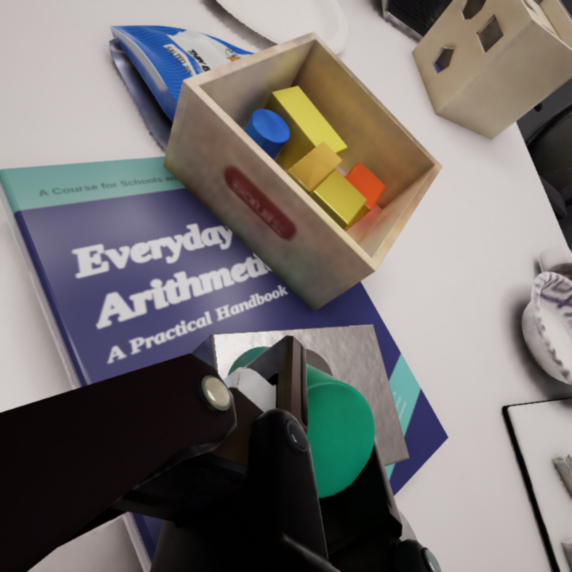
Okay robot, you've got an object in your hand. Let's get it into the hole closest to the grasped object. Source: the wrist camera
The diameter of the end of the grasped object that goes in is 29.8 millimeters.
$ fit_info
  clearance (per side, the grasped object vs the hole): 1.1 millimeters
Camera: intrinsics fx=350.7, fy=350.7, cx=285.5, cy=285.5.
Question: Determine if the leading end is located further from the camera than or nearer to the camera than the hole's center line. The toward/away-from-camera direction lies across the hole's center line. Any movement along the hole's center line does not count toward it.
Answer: nearer
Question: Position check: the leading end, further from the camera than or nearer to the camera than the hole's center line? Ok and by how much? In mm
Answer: 24.9 mm nearer
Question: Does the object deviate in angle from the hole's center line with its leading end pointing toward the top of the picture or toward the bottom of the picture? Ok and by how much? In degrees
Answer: 19° up
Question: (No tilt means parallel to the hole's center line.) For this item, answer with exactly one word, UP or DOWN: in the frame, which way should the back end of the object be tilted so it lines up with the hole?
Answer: UP
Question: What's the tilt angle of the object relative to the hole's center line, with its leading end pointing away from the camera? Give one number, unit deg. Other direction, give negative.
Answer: +14
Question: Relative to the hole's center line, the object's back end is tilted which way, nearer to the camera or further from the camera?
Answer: nearer
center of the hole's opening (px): (306, 382)
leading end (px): (261, 382)
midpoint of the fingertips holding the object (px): (306, 396)
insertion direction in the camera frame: [-0.46, 0.38, 0.80]
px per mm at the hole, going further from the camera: 1.8
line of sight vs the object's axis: 21°
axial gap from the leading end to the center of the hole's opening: 7.0 mm
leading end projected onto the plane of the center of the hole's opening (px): (254, 384)
